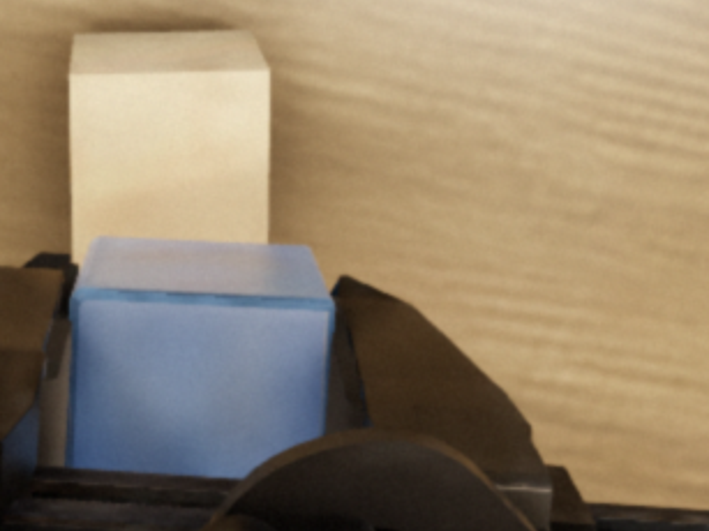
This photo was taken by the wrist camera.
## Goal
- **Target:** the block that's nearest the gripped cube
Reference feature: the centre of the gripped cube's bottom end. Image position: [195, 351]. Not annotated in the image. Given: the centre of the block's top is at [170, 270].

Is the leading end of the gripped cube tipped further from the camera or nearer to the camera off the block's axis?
Further
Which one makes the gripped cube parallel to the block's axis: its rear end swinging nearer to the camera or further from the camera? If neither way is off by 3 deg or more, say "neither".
Further
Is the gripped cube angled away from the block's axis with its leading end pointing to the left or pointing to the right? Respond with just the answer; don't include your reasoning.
Right
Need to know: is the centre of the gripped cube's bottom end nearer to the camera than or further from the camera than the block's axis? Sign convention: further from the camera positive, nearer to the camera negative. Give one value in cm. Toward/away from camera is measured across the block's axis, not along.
0.07
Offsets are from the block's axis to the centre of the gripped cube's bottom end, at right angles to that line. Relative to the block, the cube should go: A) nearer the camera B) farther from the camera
A
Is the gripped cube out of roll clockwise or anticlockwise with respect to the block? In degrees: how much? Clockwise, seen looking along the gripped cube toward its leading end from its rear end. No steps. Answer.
Clockwise, 3 deg
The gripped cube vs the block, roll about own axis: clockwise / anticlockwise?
Clockwise
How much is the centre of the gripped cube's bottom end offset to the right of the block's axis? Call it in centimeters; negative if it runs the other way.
0.19
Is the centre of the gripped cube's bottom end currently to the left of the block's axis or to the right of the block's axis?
Right
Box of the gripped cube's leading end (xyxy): [79, 234, 312, 467]
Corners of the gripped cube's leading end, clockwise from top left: [88, 234], [312, 245], [300, 467], [79, 455]
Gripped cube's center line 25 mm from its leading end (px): [196, 412]
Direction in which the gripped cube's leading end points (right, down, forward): [0.02, -0.07, 1.00]
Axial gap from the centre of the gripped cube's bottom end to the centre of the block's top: 2.73 cm
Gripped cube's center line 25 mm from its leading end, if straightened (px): [208, 446]
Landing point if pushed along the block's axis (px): [183, 273]
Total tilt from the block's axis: 10 deg
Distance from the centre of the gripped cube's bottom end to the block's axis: 0.21 cm
